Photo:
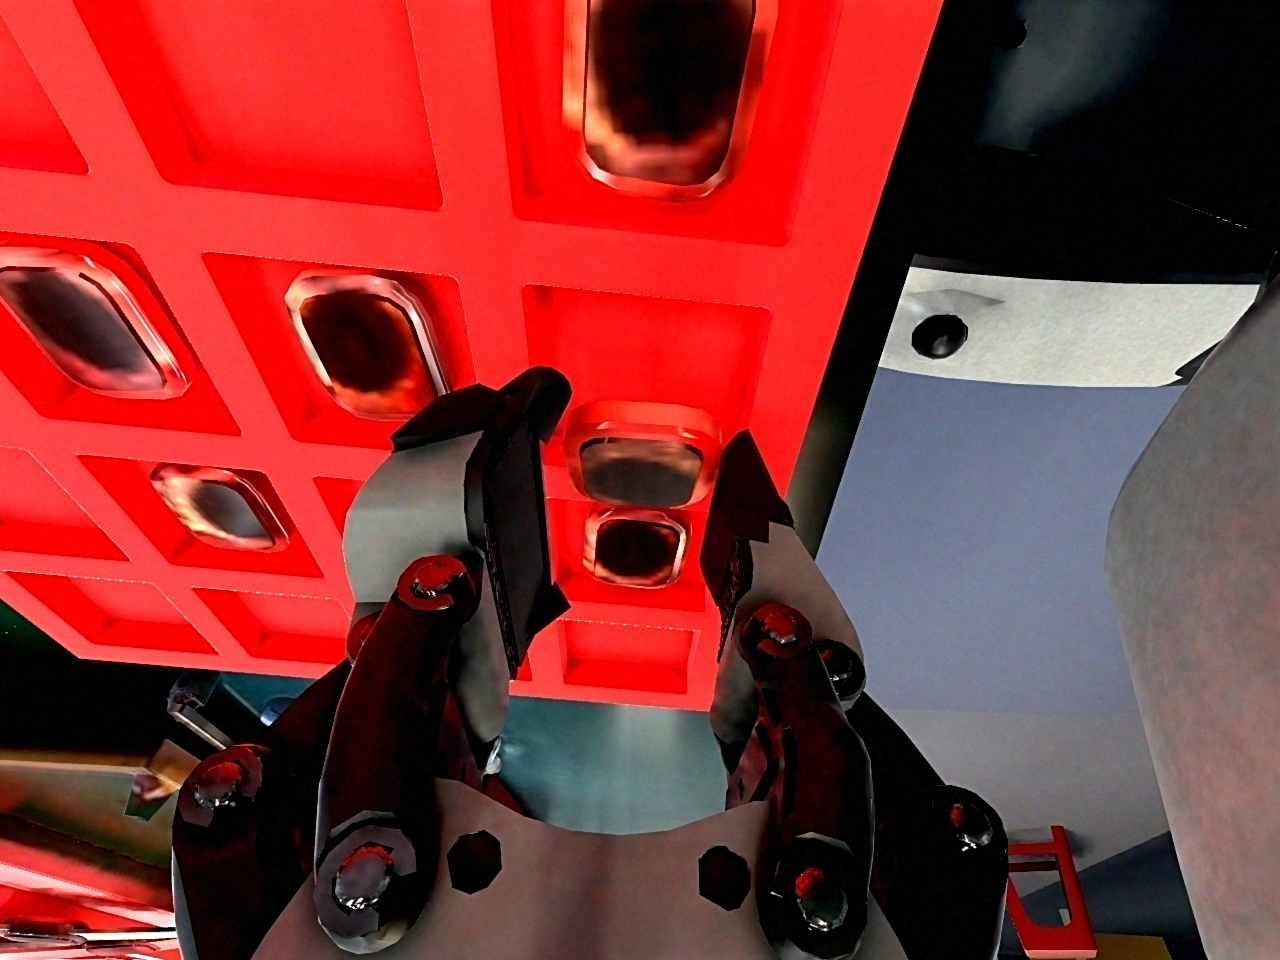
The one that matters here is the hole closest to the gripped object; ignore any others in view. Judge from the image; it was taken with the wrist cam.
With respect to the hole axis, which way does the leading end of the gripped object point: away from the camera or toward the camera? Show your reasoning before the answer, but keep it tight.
Leading end at (642, 440)
10 mm back along its center line: (639, 480)
If it were straight, that would be at (640, 471)
The difference has a component of 10.8 px away from the camera
At about 3.25 px/mm, that's 10.8 / 3.25 = 3.3 mm
Its rear end leans asin(3.3 / 10) = 19° that way, so its leading end points toward the camera
So: toward
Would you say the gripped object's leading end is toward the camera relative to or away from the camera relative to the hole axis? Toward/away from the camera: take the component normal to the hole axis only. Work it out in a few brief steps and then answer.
Leading end at (642, 440), hole at (642, 396)
Gap along the axis ≈ 11.5 mm
Pushed straight in, it lands at (644, 407)
Its miss has a component of 10.4 px away from the camera
Scale that way ≈ 3.34 px/mm
Offset = 10.4 / 3.34 = 3.1 mm
So: away
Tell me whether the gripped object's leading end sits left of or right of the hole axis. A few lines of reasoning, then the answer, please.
Leading end at (642, 440), hole at (642, 396)
Gap along the axis ≈ 11.5 mm
Pushed straight in, it lands at (644, 407)
Its miss has a component of 3.3 px right
Scale that way ≈ 4.25 px/mm
Offset = 3.3 / 4.25 = 0.8 mm
So: right
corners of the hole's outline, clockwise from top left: (521, 283), (781, 307), (734, 483), (534, 466)
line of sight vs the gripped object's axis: 62°
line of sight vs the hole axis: 38°
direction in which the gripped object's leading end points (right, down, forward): [0.06, -0.91, 0.41]
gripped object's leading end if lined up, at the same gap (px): (639, 429)
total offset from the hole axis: 3.2 mm
